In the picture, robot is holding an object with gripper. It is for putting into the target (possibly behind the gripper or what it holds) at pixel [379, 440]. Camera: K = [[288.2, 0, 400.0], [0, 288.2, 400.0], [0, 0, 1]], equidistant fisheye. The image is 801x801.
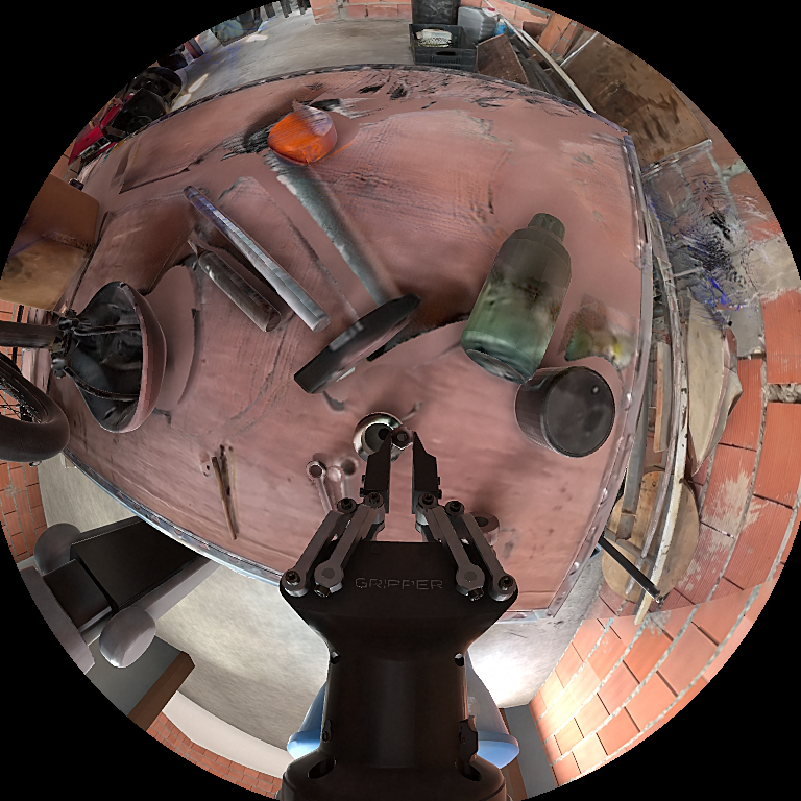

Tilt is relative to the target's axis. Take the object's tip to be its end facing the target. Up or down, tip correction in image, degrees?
Up 16°
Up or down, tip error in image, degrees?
Down 16°
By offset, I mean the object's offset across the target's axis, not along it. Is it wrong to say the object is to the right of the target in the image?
No
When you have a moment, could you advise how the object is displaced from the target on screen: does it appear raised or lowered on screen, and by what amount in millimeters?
Raised, 2.5 mm
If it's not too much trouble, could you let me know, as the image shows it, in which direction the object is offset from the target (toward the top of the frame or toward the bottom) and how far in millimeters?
Toward the top of the frame, 2.5 mm
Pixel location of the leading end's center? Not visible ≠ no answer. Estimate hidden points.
[401, 438]
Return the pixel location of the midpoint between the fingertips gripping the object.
[402, 430]
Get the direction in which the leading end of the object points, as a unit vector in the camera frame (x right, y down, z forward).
[0.00, 0.24, 0.97]
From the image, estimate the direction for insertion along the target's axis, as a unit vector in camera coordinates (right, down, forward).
[0.03, -0.05, 1.00]
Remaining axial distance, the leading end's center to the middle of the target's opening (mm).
Can't tell exactly from nearly end-on: about 0 to 20 mm. A look from the side would settle it.
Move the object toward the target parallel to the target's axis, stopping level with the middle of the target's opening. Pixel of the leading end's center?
[402, 436]
